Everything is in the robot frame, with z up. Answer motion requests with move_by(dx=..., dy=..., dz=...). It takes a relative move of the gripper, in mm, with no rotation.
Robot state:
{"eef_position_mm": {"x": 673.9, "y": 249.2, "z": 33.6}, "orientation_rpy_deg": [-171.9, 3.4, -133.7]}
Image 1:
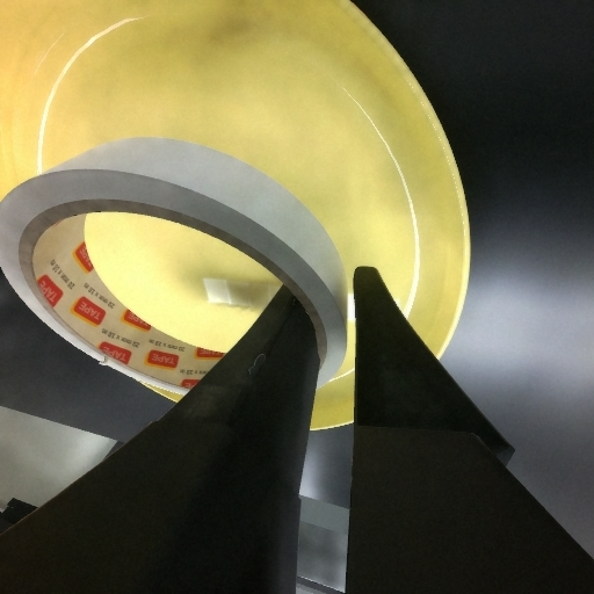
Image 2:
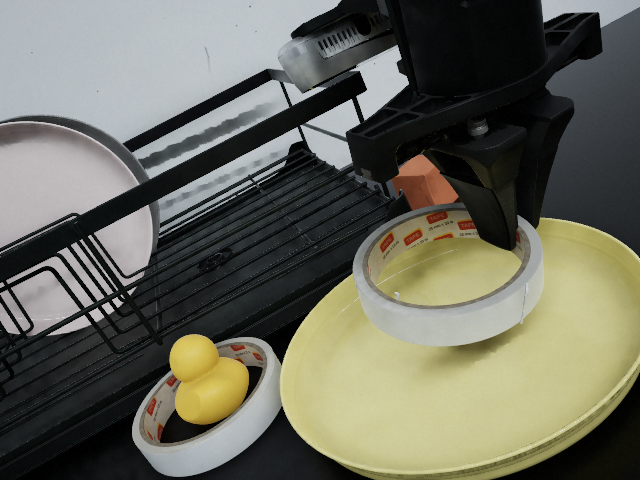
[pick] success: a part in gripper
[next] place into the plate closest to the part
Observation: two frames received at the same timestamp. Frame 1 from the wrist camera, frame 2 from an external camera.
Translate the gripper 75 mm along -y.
move_by(dx=0.0, dy=-75.0, dz=0.0)
